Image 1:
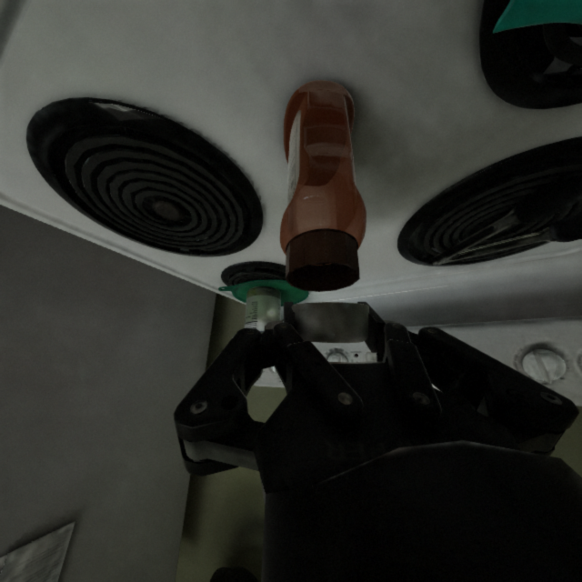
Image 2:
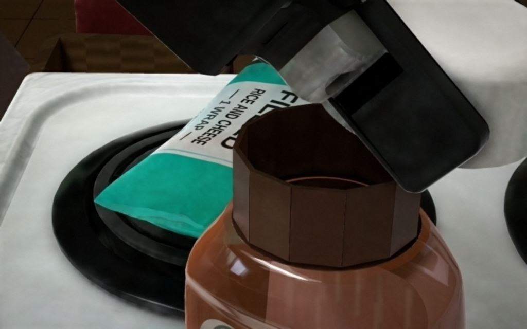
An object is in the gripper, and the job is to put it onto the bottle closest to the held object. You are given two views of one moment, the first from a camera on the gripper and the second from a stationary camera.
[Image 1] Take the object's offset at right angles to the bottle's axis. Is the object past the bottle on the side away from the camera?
Yes
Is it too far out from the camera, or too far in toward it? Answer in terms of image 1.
Too far out from the camera, 21.7 mm.
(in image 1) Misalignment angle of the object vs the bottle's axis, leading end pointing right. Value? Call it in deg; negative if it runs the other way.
+1
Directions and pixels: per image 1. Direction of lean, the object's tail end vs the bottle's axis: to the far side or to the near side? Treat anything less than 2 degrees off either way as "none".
far side
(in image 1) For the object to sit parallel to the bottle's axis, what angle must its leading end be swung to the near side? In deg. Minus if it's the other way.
-10
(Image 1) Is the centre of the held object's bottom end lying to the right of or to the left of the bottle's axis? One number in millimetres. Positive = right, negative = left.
+3.9
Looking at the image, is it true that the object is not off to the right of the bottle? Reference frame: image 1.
No
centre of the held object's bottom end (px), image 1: (329, 306)
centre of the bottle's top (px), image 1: (322, 279)
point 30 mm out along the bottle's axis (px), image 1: (323, 325)
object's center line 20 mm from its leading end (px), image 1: (329, 334)
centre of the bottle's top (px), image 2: (330, 143)
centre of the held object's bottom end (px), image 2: (425, 104)
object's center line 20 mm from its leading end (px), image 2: (449, 29)
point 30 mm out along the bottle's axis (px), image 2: (335, 28)
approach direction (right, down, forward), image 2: [-0.01, 0.87, 0.48]
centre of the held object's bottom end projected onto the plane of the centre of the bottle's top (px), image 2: (420, 149)
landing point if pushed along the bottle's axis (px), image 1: (328, 290)
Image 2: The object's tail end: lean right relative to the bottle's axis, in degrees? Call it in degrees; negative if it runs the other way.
+10
